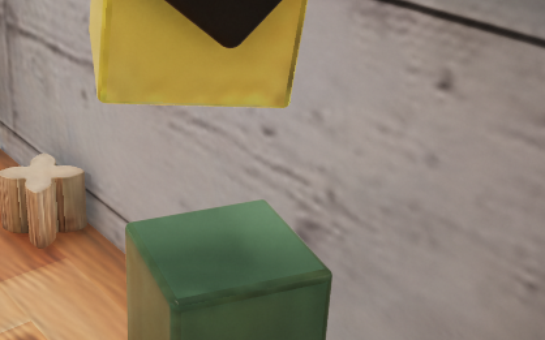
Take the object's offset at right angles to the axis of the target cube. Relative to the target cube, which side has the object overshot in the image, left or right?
Left
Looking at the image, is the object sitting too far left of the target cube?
Yes
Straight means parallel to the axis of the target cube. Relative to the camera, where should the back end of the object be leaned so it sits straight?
Away from the camera
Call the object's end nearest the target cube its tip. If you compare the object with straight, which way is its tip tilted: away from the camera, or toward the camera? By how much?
Away from the camera, 2 degrees
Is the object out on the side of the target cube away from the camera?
No
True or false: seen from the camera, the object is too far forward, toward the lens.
True
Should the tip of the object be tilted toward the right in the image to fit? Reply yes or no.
yes
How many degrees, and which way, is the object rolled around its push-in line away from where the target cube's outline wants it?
12° clockwise.
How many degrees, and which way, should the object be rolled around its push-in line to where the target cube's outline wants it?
12° counterclockwise.
